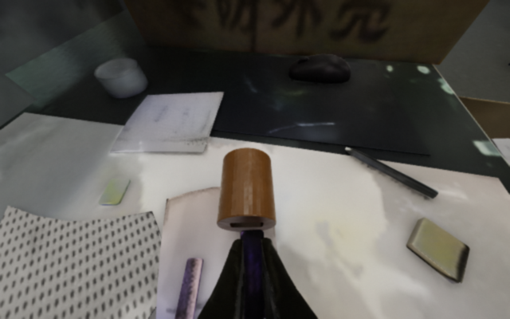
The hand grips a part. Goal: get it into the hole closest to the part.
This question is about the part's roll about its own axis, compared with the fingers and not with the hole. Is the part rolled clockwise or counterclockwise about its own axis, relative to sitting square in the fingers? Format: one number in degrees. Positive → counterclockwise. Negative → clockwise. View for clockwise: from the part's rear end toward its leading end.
-7
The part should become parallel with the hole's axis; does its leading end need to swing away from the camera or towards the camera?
away
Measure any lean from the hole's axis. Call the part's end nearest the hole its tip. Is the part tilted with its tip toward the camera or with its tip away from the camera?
It's tilted 16° with its tip toward the camera.
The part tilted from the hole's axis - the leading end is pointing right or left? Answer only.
left
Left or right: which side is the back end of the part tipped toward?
Right
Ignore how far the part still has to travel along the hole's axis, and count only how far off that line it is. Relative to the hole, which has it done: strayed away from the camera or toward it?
away
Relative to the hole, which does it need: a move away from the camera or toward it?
toward
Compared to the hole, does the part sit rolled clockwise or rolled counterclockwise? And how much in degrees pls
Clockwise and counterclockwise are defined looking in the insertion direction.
7° clockwise
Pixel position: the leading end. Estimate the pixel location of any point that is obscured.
(251, 229)
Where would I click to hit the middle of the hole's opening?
(246, 225)
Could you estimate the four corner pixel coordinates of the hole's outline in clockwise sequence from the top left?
(229, 222), (263, 222), (262, 226), (231, 227)
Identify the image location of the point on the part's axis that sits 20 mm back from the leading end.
(253, 272)
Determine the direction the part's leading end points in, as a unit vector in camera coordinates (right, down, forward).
[-0.04, -0.94, 0.34]
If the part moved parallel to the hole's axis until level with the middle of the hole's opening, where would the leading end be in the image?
(251, 226)
